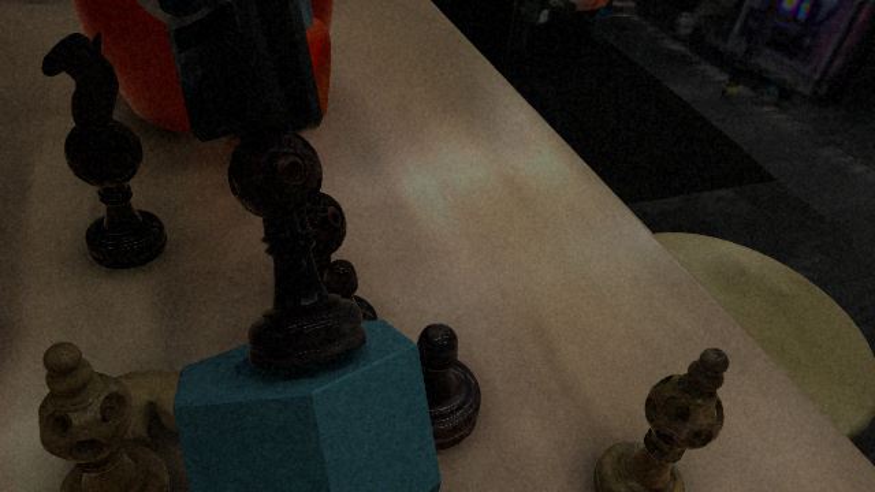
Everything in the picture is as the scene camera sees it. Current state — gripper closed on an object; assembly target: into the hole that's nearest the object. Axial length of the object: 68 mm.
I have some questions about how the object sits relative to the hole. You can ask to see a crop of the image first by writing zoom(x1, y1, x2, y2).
zoom(140, 90, 540, 490)
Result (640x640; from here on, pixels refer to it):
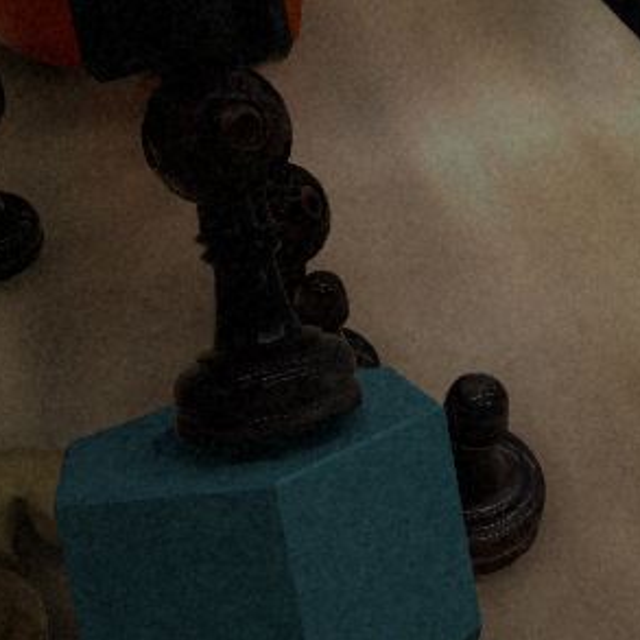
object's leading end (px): [273, 417]
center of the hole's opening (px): [247, 424]
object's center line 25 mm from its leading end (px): [240, 256]
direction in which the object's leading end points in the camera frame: [0.17, 0.98, 0.10]
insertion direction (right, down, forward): [0.16, 0.98, 0.13]
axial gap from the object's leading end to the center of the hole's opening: 2.7 mm
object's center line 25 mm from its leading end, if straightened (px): [241, 256]
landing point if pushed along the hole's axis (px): [276, 435]

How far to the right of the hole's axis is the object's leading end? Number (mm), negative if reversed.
+4.0

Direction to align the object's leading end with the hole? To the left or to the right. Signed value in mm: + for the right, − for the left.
-4.0

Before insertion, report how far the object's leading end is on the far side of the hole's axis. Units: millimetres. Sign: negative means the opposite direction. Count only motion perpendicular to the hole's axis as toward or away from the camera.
-10.3
